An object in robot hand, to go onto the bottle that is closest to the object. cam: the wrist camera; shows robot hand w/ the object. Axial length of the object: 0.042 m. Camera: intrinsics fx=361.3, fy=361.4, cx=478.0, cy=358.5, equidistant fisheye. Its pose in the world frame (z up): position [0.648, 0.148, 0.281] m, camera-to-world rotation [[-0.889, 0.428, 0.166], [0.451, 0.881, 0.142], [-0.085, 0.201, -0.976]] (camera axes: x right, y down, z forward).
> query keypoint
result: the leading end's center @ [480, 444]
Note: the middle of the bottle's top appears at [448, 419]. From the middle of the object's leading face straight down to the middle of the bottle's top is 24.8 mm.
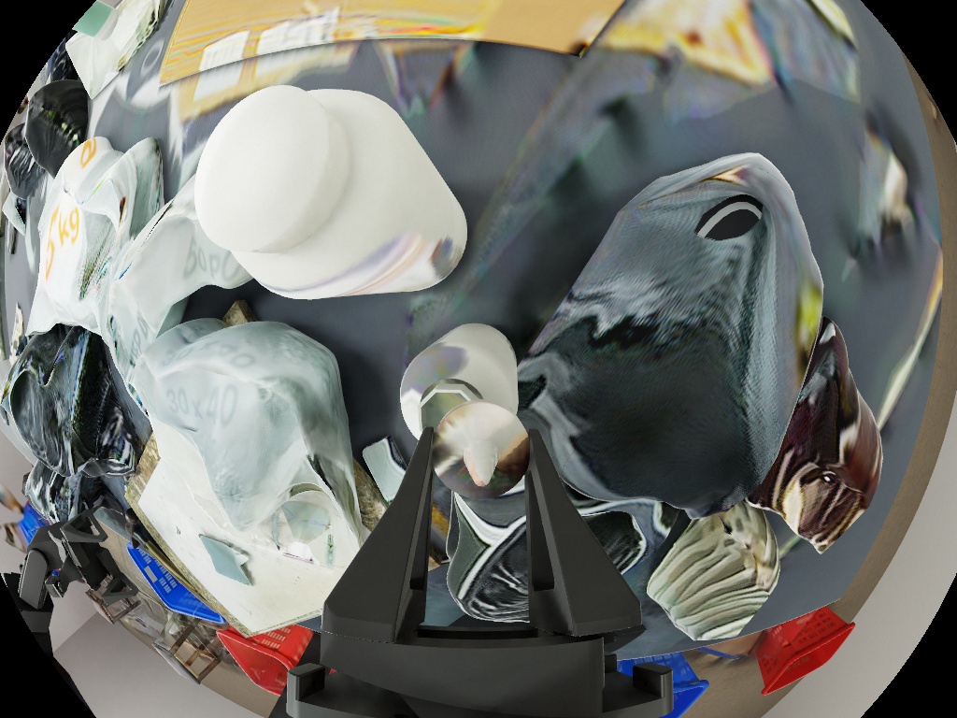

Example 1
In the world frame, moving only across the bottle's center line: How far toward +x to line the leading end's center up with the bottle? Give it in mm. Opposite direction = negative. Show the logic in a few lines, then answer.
Move to the right ≈ -16.4 mm, along [-0.72, 0.69, 0.00]
Move away from the viewer ≈ 4.4 mm, along [0.69, 0.72, 0.00]
x: -16.4 × -0.72 + 4.4 × 0.69 = 14.8 mm
Final answer: +14.8
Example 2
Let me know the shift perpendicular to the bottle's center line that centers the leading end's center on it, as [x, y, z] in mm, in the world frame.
[14.9, -8.2, 0.0]
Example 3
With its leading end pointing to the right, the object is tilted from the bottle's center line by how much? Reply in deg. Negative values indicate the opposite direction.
-2
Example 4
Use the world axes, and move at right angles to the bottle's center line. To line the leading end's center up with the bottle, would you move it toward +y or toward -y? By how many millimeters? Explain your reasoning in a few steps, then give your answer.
Move to the right ≈ -16.4 mm, along [-0.72, 0.69, 0.00]
Move away from the viewer ≈ 4.4 mm, along [0.69, 0.72, 0.00]
y: -16.4 × 0.69 + 4.4 × 0.72 = -8.1 mm
Final answer: -y, 8.1 mm
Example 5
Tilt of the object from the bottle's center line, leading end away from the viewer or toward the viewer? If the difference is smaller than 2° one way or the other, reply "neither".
away
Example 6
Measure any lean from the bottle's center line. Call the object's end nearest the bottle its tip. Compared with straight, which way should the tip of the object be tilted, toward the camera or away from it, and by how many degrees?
Toward the camera, 11°
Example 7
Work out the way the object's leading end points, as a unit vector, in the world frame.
[0.16, 0.12, -0.98]
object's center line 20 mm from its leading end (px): [481, 458]
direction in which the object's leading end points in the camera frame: [0.00, -0.02, 1.00]
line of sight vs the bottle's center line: 23°
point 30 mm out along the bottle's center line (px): [436, 446]
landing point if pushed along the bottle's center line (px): [484, 422]
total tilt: 12°
